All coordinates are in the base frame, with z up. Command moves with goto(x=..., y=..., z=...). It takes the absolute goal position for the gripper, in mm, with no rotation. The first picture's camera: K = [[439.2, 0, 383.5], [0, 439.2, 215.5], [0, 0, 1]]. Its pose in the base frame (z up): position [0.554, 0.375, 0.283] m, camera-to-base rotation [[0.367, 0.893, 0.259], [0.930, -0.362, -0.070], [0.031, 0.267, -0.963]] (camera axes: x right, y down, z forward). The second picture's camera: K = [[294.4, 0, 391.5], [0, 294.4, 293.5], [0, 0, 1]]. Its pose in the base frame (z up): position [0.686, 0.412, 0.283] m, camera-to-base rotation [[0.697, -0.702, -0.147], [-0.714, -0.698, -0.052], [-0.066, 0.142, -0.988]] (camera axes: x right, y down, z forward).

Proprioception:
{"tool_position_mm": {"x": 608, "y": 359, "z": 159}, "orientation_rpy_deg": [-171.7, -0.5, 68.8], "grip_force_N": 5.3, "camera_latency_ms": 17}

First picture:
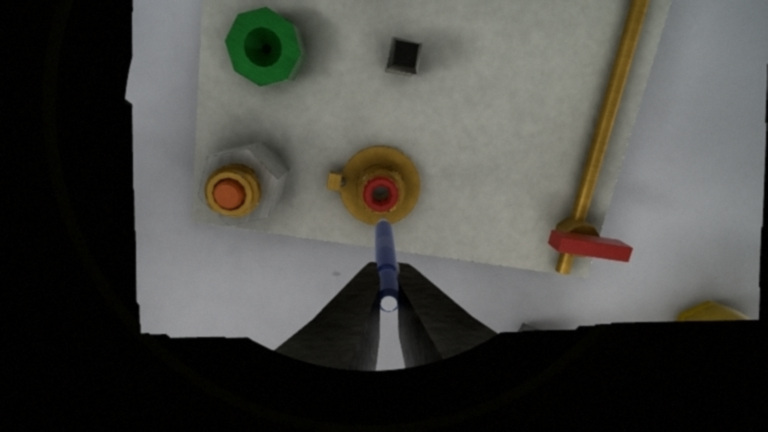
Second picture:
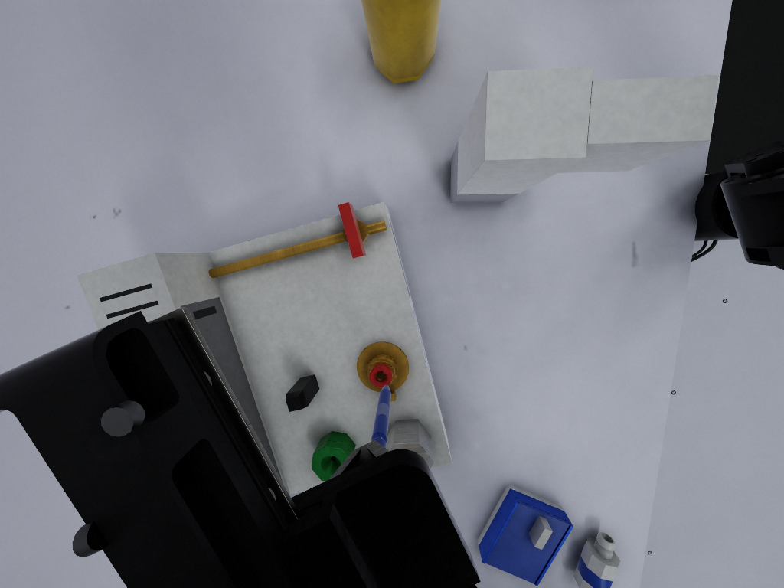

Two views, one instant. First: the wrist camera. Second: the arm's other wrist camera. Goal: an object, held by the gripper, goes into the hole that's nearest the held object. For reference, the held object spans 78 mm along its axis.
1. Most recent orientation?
[-171.7, -0.5, 68.8]

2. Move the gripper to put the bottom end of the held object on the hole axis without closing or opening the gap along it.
goto(x=601, y=361, z=159)

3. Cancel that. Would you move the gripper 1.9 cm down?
goto(x=608, y=359, z=140)
